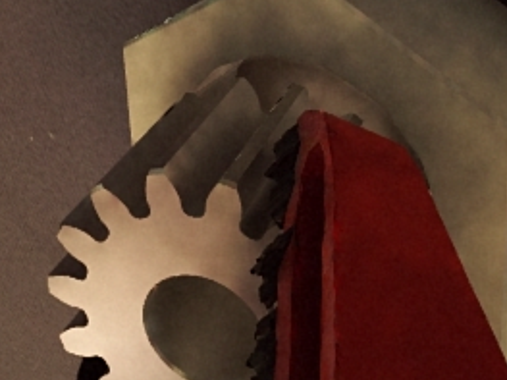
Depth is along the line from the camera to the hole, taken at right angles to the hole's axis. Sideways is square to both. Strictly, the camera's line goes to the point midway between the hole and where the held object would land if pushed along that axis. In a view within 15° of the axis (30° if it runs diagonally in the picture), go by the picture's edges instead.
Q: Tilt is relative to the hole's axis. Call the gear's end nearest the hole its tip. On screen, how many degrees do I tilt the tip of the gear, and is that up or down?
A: 9°, down

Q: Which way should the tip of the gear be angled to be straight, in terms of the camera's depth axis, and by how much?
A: Toward the camera, 7°
